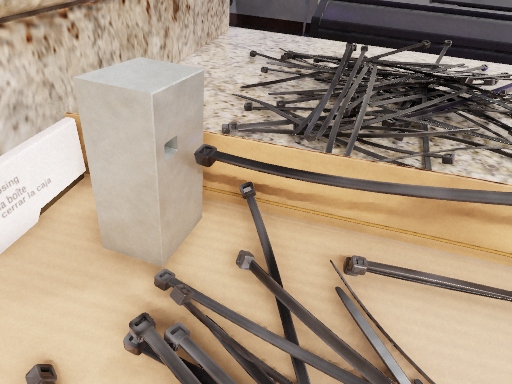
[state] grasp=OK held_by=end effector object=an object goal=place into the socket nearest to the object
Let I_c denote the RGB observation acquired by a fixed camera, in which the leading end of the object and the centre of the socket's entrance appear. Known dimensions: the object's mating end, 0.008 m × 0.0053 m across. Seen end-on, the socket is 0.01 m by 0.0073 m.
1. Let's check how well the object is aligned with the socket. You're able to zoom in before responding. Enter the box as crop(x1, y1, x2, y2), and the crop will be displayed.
crop(110, 60, 270, 220)
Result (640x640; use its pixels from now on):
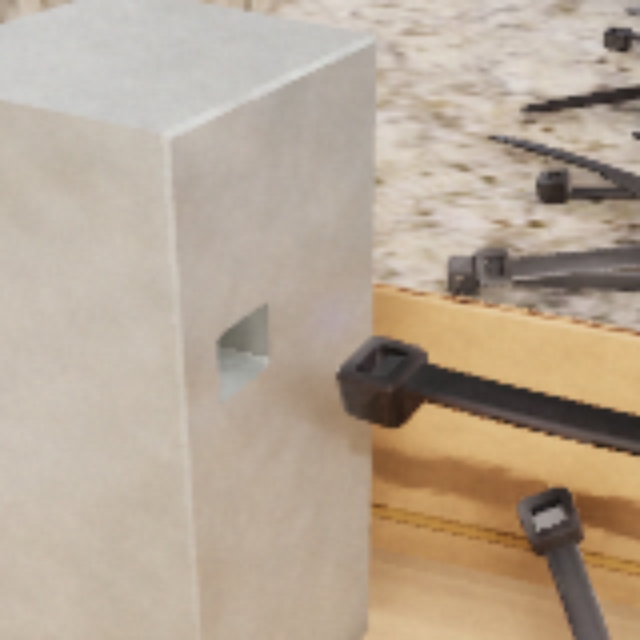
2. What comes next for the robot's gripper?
Swing the object's back end 5° down in the image and 4° farther from the camera, pivoting on its leading end. Turn it 14° clockwise, as seen from its back end. Then guide it straight in.
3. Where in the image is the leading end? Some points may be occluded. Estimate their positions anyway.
(349, 374)
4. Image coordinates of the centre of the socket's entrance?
(244, 352)
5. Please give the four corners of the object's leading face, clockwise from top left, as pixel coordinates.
(359, 331), (369, 373), (339, 417), (327, 376)
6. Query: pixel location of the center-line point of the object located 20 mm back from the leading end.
(541, 399)
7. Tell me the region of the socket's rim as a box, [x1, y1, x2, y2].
[216, 300, 270, 406]
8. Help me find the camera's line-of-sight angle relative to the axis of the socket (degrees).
63°
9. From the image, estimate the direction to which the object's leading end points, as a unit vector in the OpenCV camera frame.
[-0.94, -0.15, 0.29]
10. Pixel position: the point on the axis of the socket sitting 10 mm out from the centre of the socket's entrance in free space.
(336, 374)
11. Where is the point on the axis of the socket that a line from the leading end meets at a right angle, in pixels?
(348, 376)
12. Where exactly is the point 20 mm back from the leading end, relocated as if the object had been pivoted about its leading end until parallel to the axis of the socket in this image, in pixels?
(542, 420)
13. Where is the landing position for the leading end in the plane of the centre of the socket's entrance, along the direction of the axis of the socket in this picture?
(245, 349)
